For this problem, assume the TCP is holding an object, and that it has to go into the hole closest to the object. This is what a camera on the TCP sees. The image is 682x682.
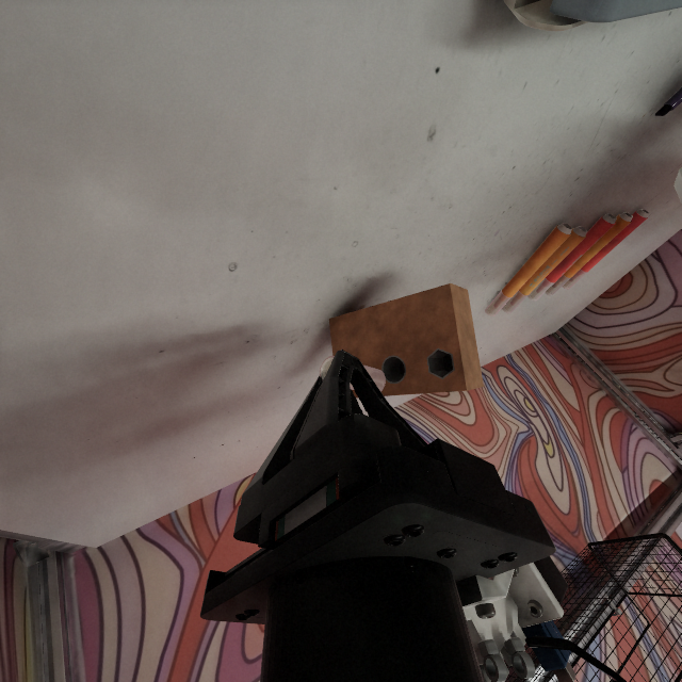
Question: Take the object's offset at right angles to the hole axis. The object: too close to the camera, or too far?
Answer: Too close
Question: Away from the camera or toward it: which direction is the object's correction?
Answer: Away from the camera.
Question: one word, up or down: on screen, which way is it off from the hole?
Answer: down
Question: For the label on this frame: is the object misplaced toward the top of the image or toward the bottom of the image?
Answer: Bottom
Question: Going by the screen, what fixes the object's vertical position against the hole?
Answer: Bring it higher
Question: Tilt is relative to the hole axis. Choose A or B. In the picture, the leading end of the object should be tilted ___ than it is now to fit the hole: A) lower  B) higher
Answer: B
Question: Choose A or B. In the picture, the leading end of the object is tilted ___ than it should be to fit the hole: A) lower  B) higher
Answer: A
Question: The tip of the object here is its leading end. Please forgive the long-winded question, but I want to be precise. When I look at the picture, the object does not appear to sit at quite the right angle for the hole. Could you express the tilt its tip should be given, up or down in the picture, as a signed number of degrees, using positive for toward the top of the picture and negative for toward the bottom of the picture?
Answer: +14.5°
